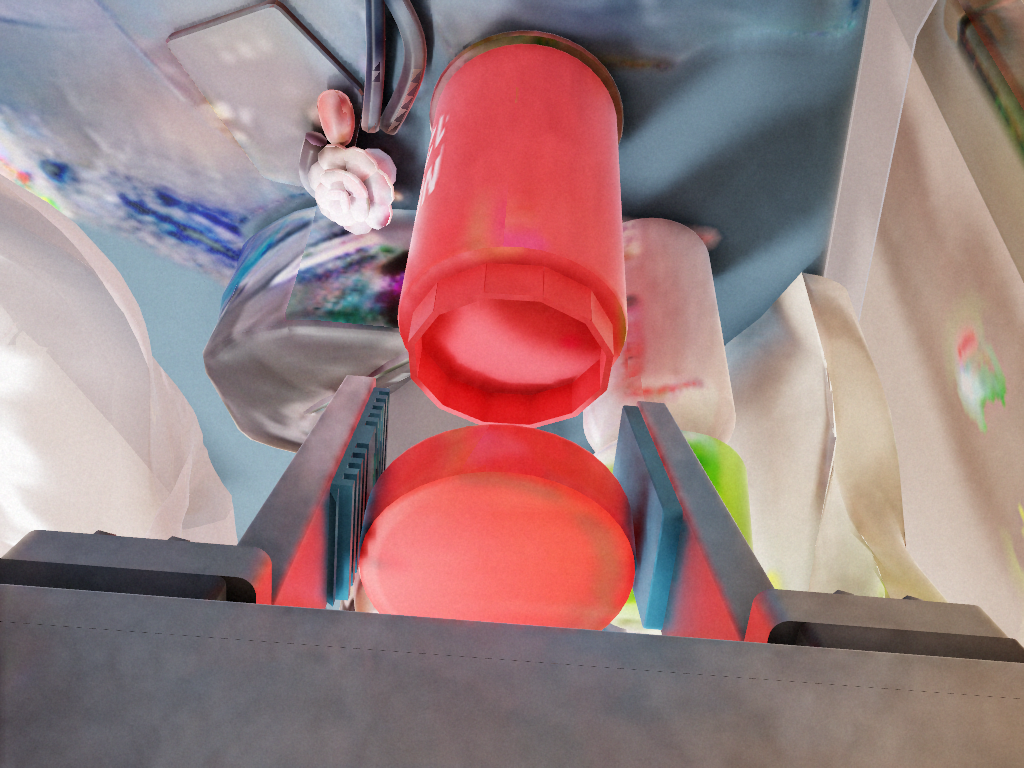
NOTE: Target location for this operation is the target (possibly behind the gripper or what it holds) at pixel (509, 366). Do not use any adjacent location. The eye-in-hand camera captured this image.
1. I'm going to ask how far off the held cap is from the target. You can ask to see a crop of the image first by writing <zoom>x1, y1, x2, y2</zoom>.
<zoom>280, 230, 790, 740</zoom>
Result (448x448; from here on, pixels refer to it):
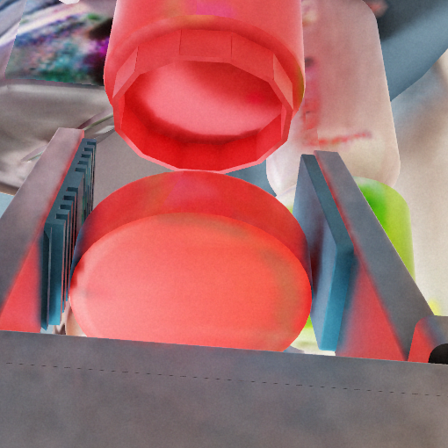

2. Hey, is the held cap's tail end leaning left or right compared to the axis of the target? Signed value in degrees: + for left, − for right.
-1

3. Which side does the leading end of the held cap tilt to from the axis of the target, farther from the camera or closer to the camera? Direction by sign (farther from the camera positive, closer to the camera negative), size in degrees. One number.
+15

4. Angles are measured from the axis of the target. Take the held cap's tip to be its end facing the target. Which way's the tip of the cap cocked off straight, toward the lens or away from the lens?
Away

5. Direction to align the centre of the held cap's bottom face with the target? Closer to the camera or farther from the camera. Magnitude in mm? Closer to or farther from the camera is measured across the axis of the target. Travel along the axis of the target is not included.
closer, 5 mm
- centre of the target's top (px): (201, 120)
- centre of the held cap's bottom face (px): (192, 259)
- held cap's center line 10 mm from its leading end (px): (190, 297)
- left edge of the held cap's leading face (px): (75, 253)
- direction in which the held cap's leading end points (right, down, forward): [0.02, -0.58, 0.82]
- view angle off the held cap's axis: 45 degrees
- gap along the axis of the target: 33 mm
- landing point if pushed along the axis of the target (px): (200, 134)
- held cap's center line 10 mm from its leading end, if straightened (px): (189, 304)
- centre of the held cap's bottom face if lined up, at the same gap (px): (193, 247)
